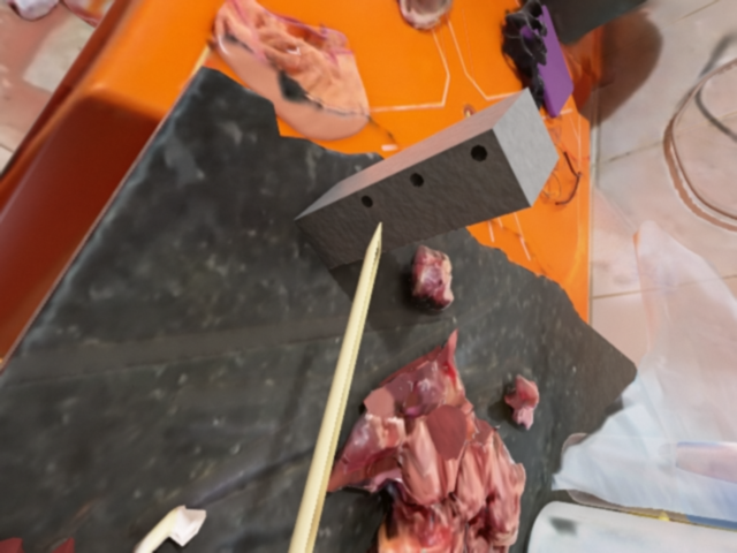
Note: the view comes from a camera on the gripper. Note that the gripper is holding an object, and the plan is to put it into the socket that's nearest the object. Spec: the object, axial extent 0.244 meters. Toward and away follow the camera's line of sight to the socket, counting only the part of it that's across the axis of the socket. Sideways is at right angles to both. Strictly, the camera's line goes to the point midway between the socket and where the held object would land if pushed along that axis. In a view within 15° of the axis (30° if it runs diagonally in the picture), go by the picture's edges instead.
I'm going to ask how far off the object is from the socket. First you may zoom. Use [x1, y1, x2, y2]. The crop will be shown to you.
[310, 160, 440, 290]
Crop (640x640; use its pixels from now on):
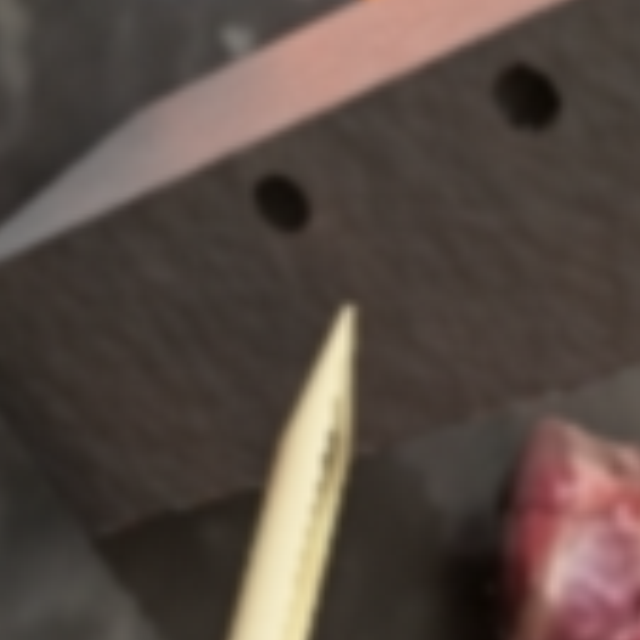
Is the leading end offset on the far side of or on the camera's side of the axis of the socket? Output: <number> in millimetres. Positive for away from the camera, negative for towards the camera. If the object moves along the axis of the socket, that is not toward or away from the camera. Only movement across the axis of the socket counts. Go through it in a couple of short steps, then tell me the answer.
Leading end at [348, 309], socket at [526, 98]
Gap along the axis ≈ 28.9 mm
Pushed straight in, it lands at [519, 128]
Its miss has a component of 25.7 px away from the camera
Scale that way ≈ 10.0 px/mm
Offset = 25.7 / 10.0 = 2.6 mm
Final answer: +2.6
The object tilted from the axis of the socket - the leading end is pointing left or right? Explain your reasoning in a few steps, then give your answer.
Leading end at [348, 309]
30 mm back along its center line: [276, 604]
If it were straight, that would be at [124, 546]
The difference has a component of 149.0 px right
At about 15.55 px/mm, that's 149.0 / 15.55 = 9.6 mm
Its rear end leans asin(9.6 / 30) = 19° that way, so its leading end points left
Final answer: Left
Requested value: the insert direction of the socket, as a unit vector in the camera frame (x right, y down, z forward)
[0.50, -0.58, 0.64]
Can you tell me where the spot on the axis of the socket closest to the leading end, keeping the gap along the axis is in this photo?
[353, 278]
